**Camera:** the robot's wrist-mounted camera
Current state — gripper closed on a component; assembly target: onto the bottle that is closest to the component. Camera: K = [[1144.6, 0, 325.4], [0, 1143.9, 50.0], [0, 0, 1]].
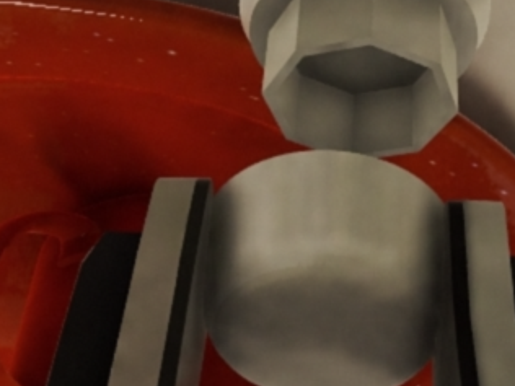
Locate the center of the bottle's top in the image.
x=360, y=103
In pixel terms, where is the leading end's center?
x=328, y=240
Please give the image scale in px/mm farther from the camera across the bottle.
4.7
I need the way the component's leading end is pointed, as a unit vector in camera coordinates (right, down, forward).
[0.04, -0.63, 0.77]
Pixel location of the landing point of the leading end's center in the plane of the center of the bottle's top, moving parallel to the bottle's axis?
x=334, y=131
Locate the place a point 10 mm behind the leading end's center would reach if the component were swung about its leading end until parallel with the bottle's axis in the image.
x=324, y=310
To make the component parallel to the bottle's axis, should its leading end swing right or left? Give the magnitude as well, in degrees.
0°
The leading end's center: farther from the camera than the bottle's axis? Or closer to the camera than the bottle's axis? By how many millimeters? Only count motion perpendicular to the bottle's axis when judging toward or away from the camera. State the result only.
6.3 mm farther
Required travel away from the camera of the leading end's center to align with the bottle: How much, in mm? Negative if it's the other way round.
-6.3
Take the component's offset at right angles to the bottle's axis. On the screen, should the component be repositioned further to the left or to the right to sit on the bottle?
It should be repositioned further to the right.
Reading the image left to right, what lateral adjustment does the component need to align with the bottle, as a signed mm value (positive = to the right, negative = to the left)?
+3.3 mm
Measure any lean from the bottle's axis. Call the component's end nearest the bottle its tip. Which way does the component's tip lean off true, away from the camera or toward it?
Away
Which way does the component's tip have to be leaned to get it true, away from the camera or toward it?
Toward
